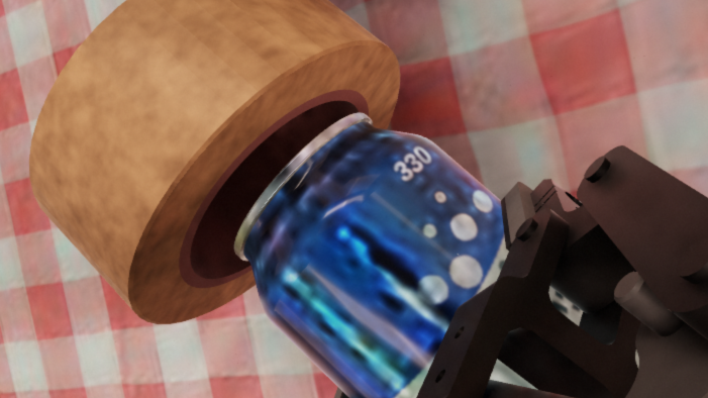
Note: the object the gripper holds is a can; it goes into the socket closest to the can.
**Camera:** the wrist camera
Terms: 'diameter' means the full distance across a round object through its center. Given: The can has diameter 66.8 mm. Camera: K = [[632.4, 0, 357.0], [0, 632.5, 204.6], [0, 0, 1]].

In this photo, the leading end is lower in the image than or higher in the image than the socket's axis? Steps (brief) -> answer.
Leading end at (302,185), socket at (281,193)
Gap along the axis ≈ 6.6 mm
Pushed straight in, it lands at (286,170)
Its miss has a component of 20.2 px up in the image
Scale that way ≈ 3.38 px/mm
Offset = 20.2 / 3.38 = 6.0 mm
Final answer: higher
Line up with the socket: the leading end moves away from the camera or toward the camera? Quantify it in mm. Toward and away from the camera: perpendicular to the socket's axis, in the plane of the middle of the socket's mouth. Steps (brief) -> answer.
Leading end at (302,185), socket at (281,193)
Gap along the axis ≈ 6.6 mm
Pushed straight in, it lands at (286,170)
Its miss has a component of 12.1 px toward the camera
Scale that way ≈ 1.28 px/mm
Offset = 12.1 / 1.28 = 9.5 mm
Final answer: 9.5 mm away
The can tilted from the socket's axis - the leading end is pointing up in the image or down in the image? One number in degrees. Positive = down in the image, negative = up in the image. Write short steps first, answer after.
Leading end at (302,185)
50 mm back along its center line: (433,305)
If it were straight, that would be at (433,304)
The difference has a component of 0.6 px down in the image
At about 3.71 px/mm, that's 0.6 / 3.71 = 0.2 mm
Its back end leans asin(0.2 / 50) = 0° that way
Final answer: 0
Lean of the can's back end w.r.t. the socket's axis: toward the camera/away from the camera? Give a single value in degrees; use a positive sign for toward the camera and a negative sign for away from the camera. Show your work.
If it were straight, the can would be seen about 69° from end-on
It's seen about 76° from end-on
Its back end leans 76 - 69 = 7° away from the camera, so its leading end points toward the camera
Final answer: -7
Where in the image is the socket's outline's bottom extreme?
(203,278)
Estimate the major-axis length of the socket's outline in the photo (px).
231
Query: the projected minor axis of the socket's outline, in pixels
86
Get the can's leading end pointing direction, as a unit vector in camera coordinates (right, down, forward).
[-0.73, -0.66, 0.15]
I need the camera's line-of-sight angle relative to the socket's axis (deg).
68
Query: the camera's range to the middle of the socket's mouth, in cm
19.3 cm
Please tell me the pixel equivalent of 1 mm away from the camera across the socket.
1.2
